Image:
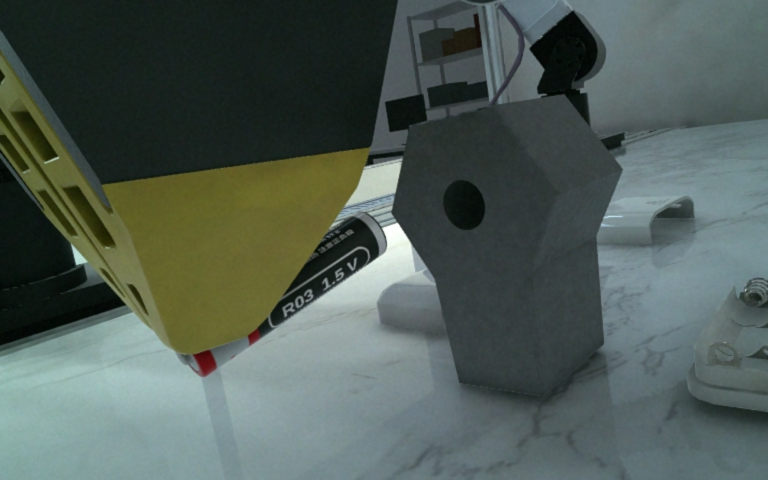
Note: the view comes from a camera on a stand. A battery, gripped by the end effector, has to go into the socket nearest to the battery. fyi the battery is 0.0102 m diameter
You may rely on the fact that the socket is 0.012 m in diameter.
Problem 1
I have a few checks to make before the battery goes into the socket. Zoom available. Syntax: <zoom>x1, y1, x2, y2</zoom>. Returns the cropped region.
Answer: <zoom>230, 80, 570, 420</zoom>
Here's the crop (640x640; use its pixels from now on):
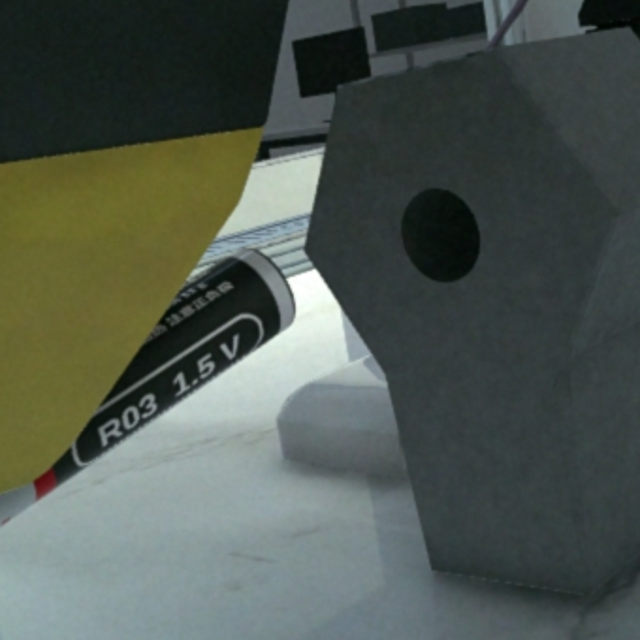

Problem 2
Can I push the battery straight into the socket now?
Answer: Not yet. Swing the battery's tail end 12.7 degrees toward the top of the picture and 11.6 degrees toward the viewer, pivoting on its leading end. Move the battery 0.9 mm toward the bottom of the picture and 3.0 mm toward the viewer. Then guide it straight in.
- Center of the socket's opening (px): (439,235)
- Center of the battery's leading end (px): (267,285)
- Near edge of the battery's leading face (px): (292,279)
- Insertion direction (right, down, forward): [0.68, -0.24, 0.70]
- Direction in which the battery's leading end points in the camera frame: [0.71, -0.48, 0.52]
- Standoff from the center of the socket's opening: 27.9 mm
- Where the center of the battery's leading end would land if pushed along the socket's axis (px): (419,235)
